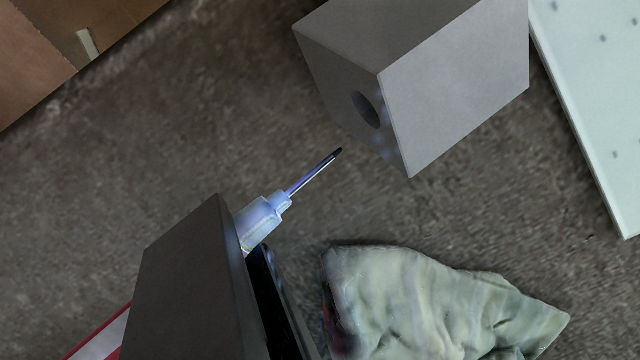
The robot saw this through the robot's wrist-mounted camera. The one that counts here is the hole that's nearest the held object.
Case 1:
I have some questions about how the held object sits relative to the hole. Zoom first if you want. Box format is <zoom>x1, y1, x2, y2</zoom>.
<zoom>210, 60, 460, 310</zoom>
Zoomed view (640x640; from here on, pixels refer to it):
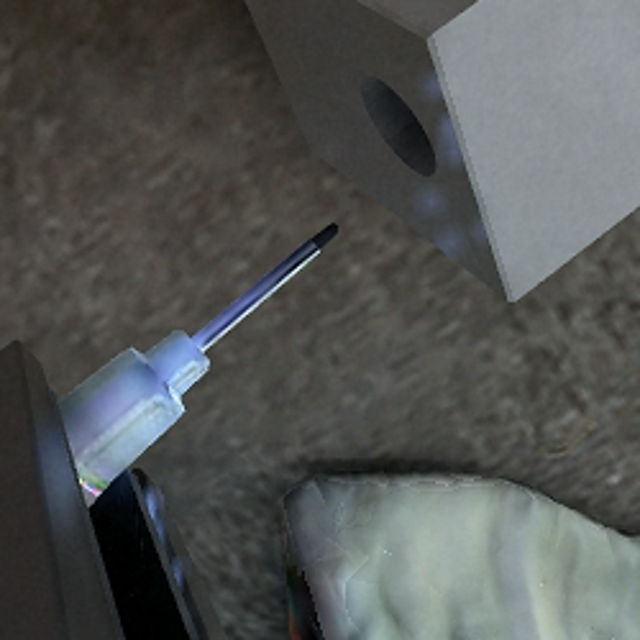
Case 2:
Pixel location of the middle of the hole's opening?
x=397, y=126
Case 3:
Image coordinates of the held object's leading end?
x=338, y=225
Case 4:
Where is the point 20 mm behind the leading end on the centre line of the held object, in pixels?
x=188, y=352
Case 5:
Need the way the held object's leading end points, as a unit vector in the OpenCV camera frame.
[0.76, -0.65, 0.09]
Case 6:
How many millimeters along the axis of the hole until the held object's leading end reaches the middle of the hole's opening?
11 mm
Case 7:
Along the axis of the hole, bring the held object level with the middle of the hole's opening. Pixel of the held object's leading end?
x=422, y=163
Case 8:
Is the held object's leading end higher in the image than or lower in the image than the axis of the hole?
lower
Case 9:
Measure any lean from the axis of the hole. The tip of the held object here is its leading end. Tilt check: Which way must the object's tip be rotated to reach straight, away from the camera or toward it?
The tip must be rotated 3° away from the camera.
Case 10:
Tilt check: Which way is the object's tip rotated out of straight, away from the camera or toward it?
The tip is rotated 3° toward the camera.
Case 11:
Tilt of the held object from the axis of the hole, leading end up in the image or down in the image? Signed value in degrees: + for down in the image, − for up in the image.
-4
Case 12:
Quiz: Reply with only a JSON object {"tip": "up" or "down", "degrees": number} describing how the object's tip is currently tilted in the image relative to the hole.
{"tip": "up", "degrees": 4}
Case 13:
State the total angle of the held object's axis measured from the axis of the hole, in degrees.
5
